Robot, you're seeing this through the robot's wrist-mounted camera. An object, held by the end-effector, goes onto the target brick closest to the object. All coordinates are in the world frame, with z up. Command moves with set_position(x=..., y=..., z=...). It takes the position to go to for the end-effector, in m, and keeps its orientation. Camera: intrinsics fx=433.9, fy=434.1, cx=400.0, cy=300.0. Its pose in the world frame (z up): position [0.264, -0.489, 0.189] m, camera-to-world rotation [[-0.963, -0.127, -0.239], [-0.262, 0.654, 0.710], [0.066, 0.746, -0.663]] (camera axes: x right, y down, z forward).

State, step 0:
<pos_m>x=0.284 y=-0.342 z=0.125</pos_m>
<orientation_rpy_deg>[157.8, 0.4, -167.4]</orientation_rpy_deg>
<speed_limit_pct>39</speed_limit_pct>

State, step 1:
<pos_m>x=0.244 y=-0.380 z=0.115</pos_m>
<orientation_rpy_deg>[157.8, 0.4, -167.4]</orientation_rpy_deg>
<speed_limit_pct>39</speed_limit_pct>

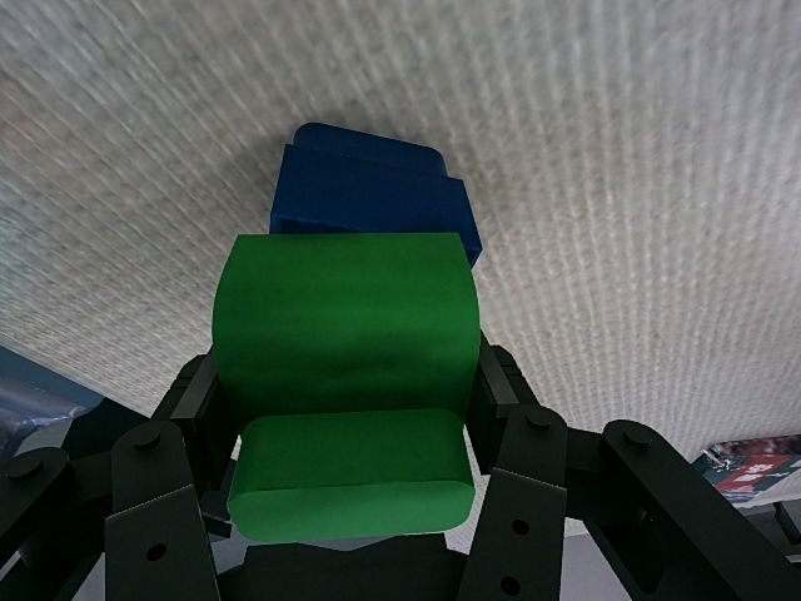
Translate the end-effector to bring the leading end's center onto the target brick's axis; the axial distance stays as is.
set_position(x=0.242, y=-0.381, z=0.115)
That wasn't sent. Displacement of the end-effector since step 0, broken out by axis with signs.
x=-0.040 y=-0.038 z=-0.010
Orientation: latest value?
[157.8, 0.4, -167.4]
